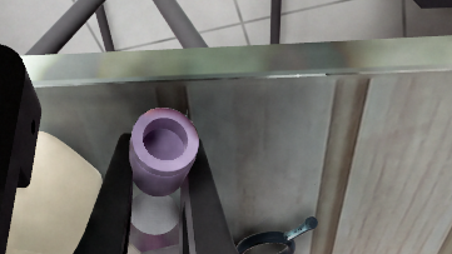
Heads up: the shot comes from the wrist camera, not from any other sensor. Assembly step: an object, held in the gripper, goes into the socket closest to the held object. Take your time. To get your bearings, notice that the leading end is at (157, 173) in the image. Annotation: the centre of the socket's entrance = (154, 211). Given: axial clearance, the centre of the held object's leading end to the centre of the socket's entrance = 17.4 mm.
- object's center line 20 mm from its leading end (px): (160, 159)
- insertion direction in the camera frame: [-0.07, 0.63, 0.77]
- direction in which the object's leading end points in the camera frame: [-0.06, 0.22, 0.97]
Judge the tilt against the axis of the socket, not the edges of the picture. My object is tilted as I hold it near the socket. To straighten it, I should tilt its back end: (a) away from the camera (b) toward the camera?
a
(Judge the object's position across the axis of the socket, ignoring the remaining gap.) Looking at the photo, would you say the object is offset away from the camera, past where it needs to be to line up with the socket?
Yes
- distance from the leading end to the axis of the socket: 1.5 mm
